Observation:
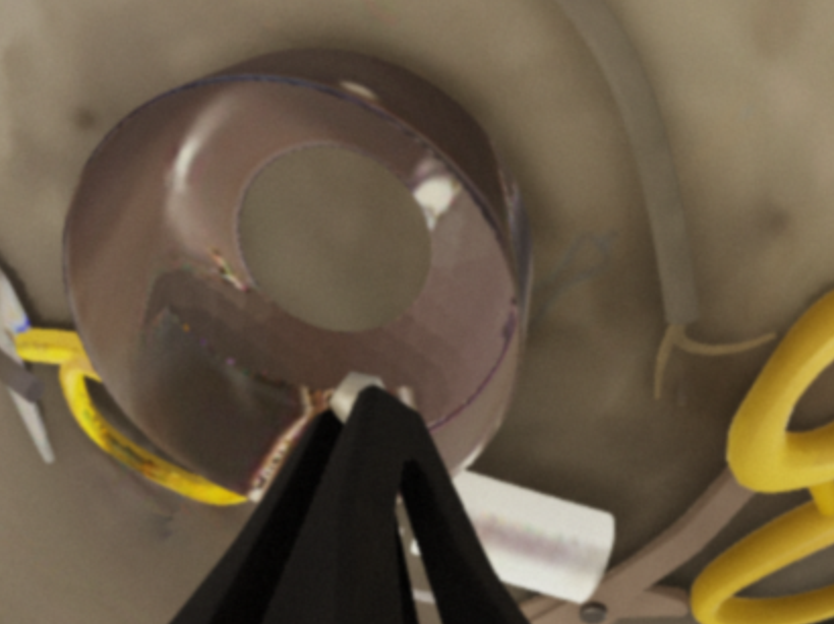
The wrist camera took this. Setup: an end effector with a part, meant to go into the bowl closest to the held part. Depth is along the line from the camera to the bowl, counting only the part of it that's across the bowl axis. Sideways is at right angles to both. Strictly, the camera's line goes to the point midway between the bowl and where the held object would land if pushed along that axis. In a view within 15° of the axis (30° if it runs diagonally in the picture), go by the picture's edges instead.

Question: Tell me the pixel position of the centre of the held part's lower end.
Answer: [363, 394]
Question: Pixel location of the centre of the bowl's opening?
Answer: [268, 326]
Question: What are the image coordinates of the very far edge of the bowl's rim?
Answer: [189, 467]
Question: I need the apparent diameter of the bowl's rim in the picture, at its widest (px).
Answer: 485 px
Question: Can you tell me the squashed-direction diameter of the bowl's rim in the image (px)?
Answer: 394 px
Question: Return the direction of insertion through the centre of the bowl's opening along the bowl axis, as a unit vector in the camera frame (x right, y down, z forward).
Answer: [0.33, -0.37, 0.87]
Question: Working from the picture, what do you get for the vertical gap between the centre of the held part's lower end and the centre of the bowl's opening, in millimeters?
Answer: 12.1 mm
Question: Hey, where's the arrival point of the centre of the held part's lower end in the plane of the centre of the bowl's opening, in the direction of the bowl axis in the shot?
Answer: [379, 361]
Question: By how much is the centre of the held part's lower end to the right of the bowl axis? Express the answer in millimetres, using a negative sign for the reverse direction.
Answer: 23.2
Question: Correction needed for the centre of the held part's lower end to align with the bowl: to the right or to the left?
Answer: left
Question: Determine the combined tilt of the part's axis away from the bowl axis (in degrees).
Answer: 1°
